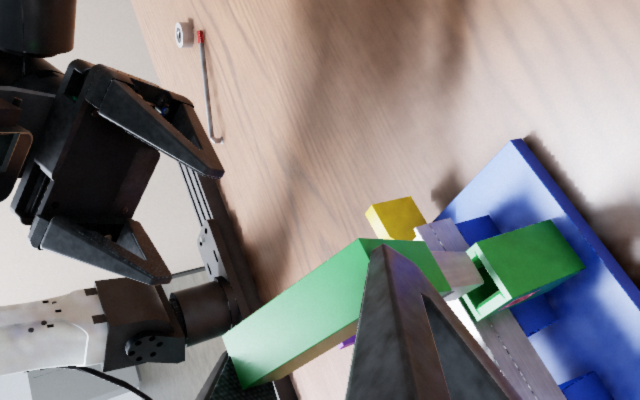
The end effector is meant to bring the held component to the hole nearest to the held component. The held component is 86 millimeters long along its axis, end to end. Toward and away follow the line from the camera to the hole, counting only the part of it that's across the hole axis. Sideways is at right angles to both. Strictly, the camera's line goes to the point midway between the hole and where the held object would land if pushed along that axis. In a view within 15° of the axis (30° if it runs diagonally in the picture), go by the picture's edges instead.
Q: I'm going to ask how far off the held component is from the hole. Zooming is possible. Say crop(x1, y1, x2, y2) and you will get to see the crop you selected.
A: crop(380, 170, 550, 340)
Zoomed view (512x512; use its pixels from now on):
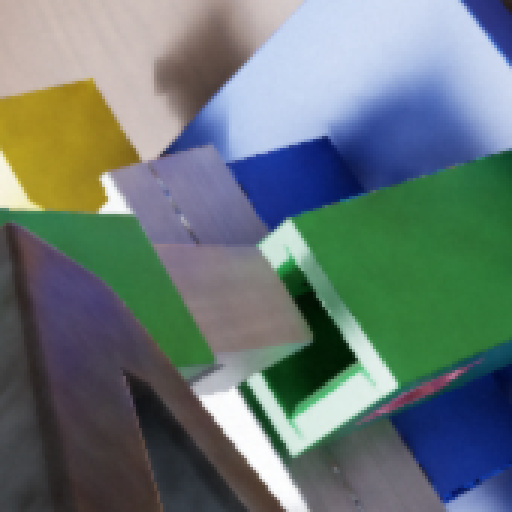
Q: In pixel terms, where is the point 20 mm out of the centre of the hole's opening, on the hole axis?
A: (186, 378)
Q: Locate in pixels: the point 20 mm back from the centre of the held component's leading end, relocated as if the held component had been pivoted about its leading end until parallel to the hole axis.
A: (147, 356)
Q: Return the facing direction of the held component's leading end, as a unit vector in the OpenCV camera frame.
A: [0.60, 0.09, 0.80]
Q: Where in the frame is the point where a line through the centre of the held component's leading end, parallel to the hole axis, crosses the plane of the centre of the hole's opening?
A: (302, 301)
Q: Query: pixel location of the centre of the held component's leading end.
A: (257, 317)
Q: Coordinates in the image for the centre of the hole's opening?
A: (290, 339)
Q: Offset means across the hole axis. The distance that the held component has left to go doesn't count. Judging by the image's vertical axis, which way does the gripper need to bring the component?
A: Down
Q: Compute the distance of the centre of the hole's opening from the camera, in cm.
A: 22.1 cm
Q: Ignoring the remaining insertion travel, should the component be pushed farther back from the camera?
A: Yes.
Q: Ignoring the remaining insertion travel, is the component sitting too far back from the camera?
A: No.
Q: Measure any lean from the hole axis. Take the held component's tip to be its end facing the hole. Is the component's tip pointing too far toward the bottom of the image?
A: Yes
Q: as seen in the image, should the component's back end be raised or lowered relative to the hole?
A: it should be lowered.
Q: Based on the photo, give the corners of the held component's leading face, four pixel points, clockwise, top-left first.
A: (200, 300), (271, 257), (317, 335), (244, 377)
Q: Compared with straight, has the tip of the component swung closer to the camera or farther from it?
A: farther
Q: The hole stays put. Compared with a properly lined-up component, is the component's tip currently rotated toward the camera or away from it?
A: The tip is rotated 26° away from the camera.
